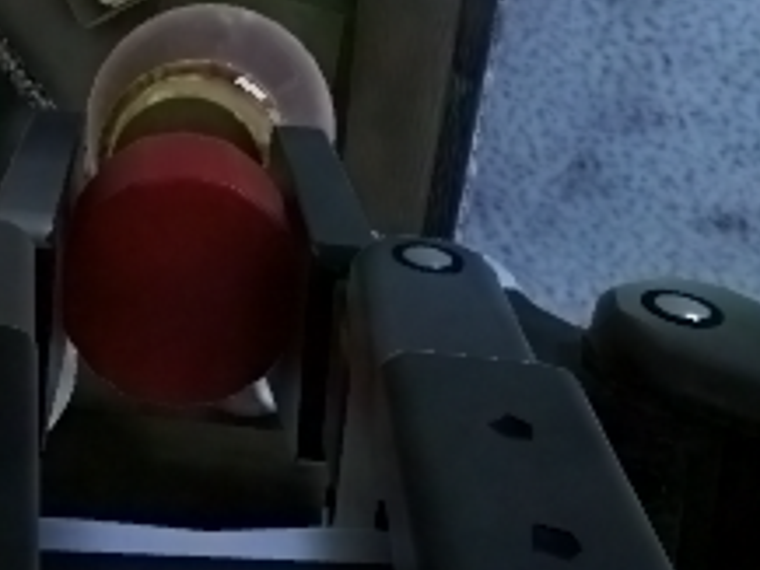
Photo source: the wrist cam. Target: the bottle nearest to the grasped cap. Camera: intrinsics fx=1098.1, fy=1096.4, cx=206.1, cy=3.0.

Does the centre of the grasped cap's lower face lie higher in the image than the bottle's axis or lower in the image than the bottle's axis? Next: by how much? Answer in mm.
5.9 mm lower
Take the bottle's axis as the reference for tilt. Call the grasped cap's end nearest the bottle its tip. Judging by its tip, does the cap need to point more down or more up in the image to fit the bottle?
down
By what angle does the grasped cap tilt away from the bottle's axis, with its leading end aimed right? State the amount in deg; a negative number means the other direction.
-4
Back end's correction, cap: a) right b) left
b
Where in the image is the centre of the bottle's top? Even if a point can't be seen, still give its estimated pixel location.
[185, 172]
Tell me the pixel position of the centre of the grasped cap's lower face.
[180, 234]
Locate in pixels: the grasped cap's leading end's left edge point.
[71, 237]
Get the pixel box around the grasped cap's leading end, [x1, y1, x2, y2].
[73, 130, 287, 334]
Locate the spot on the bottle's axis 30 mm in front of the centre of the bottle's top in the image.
[165, 208]
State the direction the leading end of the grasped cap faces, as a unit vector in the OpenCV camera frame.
[-0.03, -0.20, 0.98]
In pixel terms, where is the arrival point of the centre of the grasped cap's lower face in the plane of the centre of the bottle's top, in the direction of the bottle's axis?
[184, 223]
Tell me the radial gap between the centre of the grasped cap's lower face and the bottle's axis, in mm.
5.9
